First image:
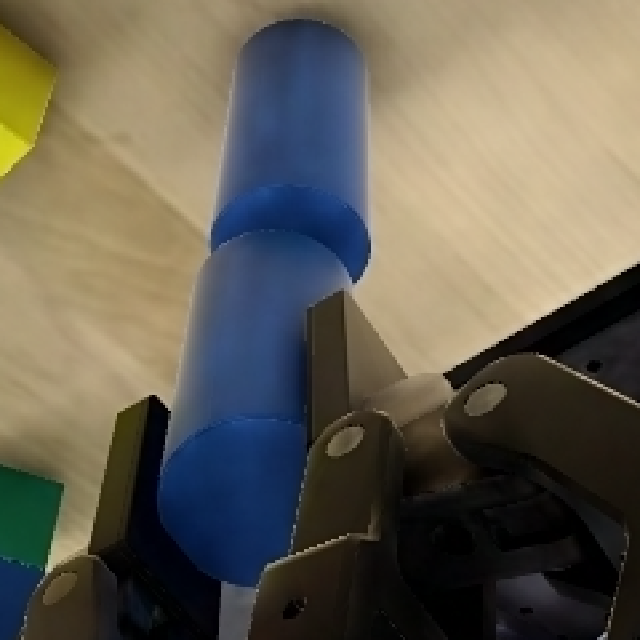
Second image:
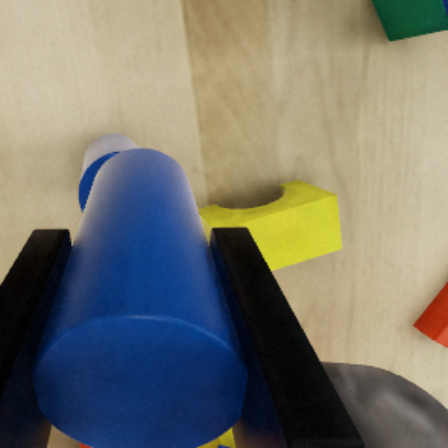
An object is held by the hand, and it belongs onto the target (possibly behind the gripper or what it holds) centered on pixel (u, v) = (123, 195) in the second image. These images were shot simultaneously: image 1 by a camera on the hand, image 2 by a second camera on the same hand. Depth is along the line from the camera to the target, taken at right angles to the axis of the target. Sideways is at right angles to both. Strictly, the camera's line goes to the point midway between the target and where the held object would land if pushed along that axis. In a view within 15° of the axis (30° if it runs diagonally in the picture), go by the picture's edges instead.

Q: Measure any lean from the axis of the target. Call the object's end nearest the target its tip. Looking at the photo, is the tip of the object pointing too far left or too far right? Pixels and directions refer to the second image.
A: It's pointing too far right.

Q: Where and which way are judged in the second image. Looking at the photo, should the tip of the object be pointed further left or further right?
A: It should be pointed further left.

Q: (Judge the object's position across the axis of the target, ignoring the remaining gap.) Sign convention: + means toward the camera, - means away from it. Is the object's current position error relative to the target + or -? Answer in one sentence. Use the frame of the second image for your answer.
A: The error is +.

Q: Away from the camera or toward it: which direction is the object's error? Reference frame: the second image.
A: Toward the camera.

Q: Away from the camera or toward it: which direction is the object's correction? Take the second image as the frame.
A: Away from the camera.

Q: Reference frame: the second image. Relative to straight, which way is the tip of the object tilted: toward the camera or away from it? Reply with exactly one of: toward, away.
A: toward

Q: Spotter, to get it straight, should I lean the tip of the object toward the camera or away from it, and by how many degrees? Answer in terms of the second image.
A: Away from the camera, 7.4°

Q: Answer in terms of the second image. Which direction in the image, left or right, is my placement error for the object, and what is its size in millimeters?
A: Right, 6 mm

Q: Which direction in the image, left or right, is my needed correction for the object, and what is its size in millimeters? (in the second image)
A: Left, 6 mm
